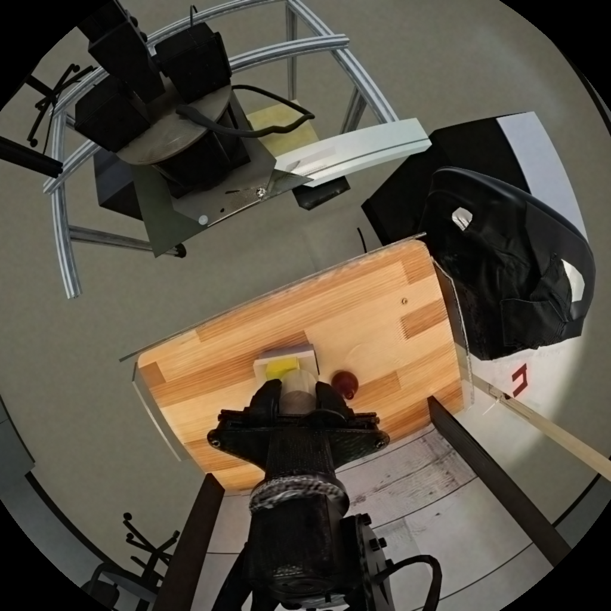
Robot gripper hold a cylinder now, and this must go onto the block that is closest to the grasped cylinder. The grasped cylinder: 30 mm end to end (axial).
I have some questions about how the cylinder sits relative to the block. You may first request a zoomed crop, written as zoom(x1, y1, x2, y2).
zoom(210, 340, 330, 460)
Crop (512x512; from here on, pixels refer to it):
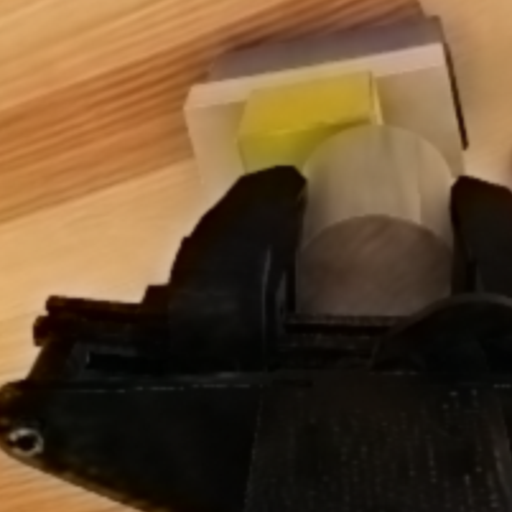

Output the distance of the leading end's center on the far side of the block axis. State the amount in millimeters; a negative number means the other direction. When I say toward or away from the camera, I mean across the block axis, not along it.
-4.0

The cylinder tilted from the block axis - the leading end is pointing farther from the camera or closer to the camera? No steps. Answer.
Closer

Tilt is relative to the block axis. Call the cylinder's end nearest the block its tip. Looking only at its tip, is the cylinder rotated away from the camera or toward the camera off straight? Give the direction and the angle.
Toward the camera, 10°

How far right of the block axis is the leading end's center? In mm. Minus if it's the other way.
+11.0

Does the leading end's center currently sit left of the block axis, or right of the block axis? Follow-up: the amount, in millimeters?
Right, 11.0 mm

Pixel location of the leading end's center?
(376, 187)

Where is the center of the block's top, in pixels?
(319, 192)

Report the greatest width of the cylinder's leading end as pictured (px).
152 px

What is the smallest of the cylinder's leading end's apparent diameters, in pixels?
124 px

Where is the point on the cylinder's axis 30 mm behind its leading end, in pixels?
(376, 284)

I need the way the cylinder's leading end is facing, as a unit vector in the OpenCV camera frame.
[-0.03, -0.27, 0.96]

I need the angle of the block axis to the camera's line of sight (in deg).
25°

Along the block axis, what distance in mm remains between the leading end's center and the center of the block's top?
5.4 mm

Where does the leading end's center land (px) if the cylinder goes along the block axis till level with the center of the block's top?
(375, 176)

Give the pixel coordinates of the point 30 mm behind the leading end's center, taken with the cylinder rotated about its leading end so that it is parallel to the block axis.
(377, 260)
